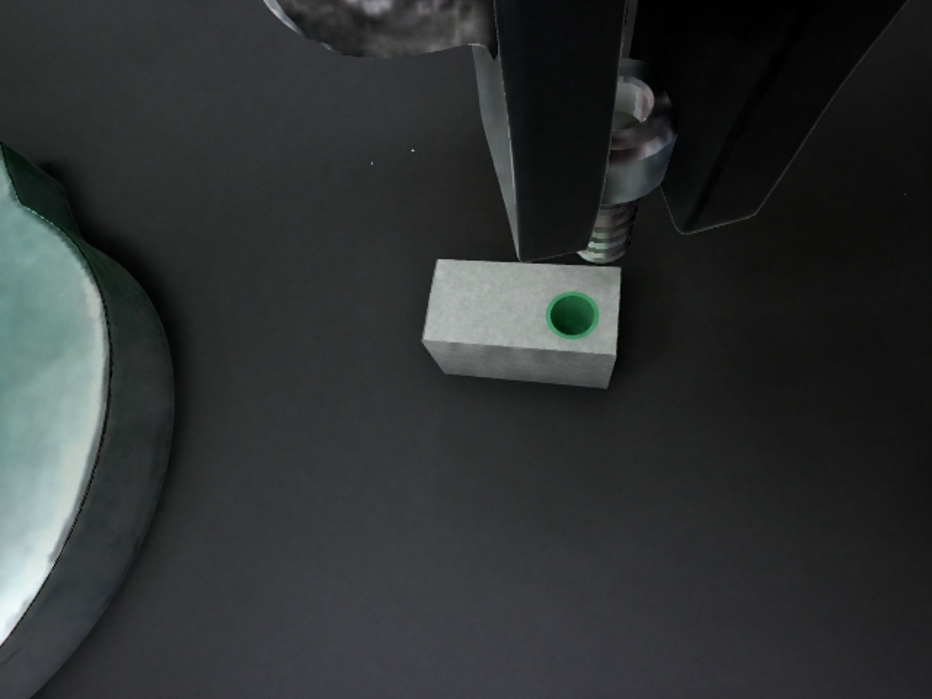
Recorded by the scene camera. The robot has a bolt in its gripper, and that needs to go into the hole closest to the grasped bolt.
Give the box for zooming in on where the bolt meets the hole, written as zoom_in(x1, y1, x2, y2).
zoom_in(390, 50, 800, 460)
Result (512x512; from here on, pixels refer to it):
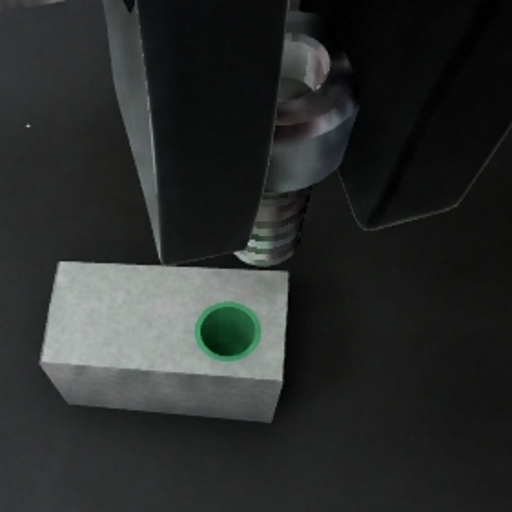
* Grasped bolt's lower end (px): [264, 235]
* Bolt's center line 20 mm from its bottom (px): [279, 105]
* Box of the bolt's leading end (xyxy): [227, 204, 301, 266]
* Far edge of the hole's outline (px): [229, 306]
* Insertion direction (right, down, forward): [0.17, 0.34, 0.93]
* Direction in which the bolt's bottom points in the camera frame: [0.18, 0.34, 0.92]
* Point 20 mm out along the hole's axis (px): [230, 269]
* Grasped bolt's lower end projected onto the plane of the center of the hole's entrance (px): [250, 342]

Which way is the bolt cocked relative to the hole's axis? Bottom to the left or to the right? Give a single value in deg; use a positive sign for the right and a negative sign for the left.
0

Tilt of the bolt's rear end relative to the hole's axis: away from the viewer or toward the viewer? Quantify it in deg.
0°

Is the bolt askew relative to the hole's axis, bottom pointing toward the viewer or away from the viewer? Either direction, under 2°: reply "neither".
neither

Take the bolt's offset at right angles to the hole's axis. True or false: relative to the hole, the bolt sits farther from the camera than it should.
False

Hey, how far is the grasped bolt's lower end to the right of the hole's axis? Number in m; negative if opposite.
0.0036
